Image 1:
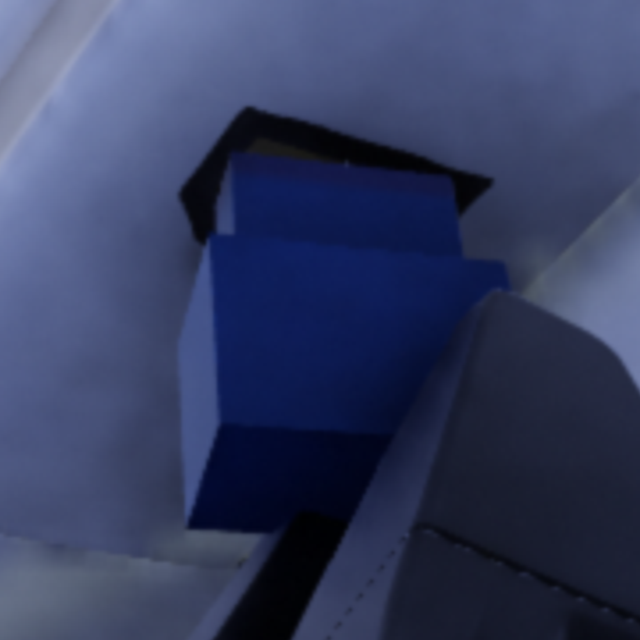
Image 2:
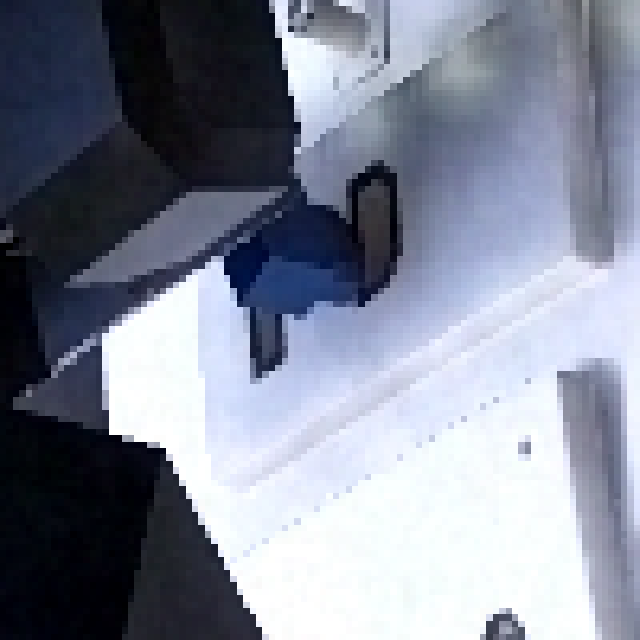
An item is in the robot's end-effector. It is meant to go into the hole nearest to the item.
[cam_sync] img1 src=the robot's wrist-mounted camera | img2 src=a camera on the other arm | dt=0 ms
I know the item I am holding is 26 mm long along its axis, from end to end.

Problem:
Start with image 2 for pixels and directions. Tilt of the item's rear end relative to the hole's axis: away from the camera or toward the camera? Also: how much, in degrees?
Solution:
Toward, 4°
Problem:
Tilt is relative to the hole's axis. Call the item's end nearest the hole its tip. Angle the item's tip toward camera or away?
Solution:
toward
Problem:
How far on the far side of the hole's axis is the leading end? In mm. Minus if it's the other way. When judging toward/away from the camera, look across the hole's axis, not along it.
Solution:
2.3
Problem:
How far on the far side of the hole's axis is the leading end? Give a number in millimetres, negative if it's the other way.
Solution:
2.3
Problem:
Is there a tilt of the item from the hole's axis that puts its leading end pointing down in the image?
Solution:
No
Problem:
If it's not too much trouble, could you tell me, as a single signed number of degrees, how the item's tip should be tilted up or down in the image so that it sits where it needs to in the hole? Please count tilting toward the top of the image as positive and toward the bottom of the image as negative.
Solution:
-6°
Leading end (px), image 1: (330, 200)
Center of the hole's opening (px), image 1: (323, 205)
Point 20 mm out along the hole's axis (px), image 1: (375, 414)
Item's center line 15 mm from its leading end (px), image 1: (347, 358)
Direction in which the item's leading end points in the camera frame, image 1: [-0.08, -0.63, 0.78]
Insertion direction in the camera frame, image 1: [-0.19, -0.66, 0.73]
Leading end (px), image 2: (341, 253)
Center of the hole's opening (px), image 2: (374, 229)
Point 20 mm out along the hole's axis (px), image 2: (291, 199)
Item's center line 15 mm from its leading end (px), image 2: (280, 241)
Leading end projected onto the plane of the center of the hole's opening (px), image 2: (360, 259)
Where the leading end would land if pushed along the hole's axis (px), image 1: (318, 155)
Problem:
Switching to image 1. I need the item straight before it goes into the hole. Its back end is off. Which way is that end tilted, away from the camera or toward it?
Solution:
Toward the camera.
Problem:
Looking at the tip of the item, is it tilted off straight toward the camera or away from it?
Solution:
Away
